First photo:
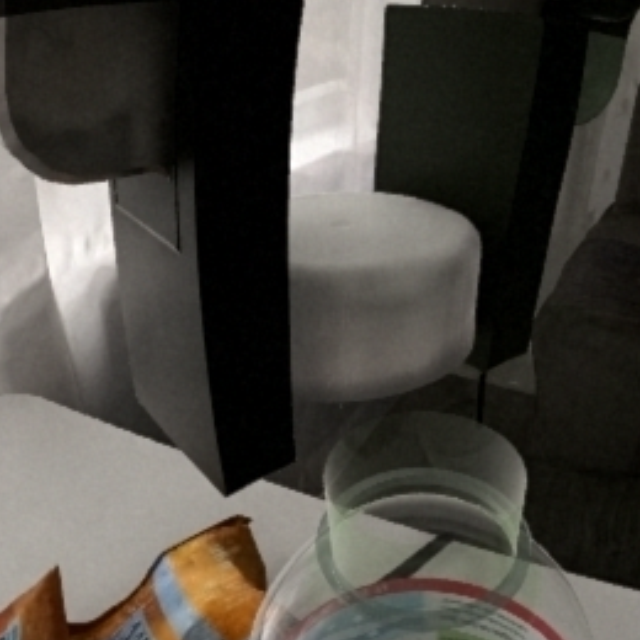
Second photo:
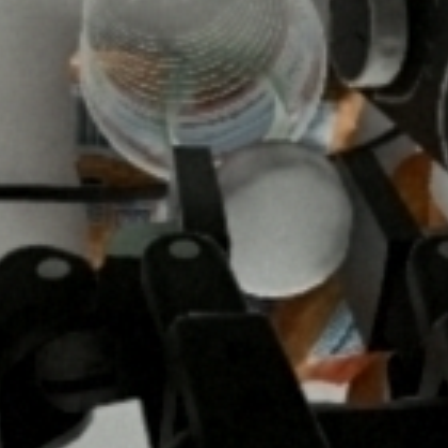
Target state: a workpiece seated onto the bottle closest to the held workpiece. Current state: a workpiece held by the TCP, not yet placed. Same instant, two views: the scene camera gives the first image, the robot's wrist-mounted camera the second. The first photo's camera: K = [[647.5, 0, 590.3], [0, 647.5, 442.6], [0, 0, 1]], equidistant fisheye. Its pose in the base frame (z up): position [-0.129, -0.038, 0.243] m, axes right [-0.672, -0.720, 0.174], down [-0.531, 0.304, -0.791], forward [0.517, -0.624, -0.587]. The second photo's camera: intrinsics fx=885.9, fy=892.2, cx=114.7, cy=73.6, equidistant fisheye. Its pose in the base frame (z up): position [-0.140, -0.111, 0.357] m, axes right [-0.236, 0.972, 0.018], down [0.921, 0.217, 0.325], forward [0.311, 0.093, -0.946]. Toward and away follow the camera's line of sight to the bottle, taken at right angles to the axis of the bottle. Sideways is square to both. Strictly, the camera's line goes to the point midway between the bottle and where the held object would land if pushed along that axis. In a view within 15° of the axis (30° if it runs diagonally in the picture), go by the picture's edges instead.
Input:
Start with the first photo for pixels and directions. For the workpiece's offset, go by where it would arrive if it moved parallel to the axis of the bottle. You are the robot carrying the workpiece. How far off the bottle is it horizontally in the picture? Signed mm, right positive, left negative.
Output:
-8.9 mm

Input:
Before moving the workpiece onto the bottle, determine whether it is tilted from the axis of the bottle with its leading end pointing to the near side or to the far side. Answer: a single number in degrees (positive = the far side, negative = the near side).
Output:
-1
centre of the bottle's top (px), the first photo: (423, 536)
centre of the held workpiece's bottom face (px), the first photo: (342, 329)
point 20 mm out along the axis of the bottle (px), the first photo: (426, 406)
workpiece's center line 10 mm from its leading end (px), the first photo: (342, 235)
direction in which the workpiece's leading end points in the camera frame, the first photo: [-0.17, 0.80, 0.57]
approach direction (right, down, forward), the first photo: [-0.17, 0.79, 0.59]
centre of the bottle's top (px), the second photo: (223, 114)
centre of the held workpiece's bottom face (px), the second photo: (272, 206)
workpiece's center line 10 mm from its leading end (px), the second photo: (281, 232)
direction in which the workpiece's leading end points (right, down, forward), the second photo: [0.00, -0.34, 0.94]
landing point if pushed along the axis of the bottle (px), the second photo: (248, 144)
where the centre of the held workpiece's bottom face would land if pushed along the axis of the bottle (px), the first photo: (354, 531)
